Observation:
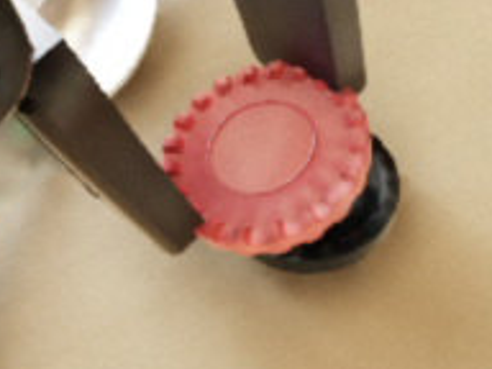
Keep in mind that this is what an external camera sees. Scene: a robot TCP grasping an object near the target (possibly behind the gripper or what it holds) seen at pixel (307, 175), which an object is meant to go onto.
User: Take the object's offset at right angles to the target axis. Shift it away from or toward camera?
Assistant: Away
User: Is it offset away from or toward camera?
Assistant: Toward
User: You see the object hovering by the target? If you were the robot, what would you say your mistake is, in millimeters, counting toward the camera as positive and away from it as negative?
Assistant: +2.2 mm
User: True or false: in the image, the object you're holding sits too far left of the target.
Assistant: True
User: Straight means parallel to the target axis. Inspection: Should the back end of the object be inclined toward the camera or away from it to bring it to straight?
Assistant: The back end should be inclined 7° away from the camera.
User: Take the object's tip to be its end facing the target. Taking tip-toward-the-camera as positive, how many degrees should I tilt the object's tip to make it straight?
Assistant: 7 degrees
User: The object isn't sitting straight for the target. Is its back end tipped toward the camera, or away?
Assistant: Toward
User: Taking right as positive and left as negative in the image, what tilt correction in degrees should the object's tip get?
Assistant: -11°
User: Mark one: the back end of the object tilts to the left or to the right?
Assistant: left
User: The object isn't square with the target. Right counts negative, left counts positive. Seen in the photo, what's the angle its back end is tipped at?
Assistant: 11°
